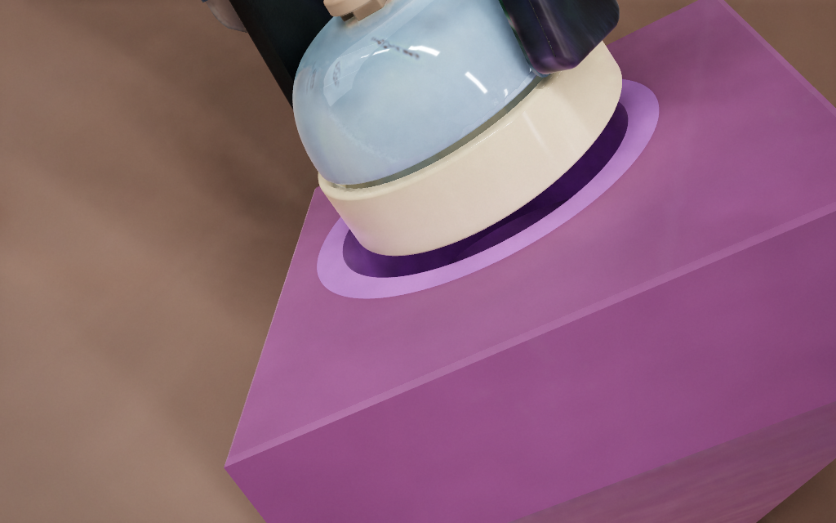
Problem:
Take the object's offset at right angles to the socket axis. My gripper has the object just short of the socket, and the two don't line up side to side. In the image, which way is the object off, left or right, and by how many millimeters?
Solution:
Right, 3.6 mm

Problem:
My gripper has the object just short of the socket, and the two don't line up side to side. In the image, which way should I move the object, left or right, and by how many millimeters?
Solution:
Left, 3.6 mm

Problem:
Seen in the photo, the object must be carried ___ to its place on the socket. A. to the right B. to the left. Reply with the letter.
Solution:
B

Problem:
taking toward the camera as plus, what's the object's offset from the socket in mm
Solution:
-2.7 mm

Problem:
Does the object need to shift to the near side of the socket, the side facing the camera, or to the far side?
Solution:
near

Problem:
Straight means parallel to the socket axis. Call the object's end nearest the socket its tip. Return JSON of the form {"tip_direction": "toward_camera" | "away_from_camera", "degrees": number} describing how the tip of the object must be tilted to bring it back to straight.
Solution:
{"tip_direction": "toward_camera", "degrees": 4.1}

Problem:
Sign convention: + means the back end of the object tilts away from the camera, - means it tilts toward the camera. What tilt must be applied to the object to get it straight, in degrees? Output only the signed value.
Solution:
+4.1

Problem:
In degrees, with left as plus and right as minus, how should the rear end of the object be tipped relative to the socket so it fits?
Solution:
-5.4°
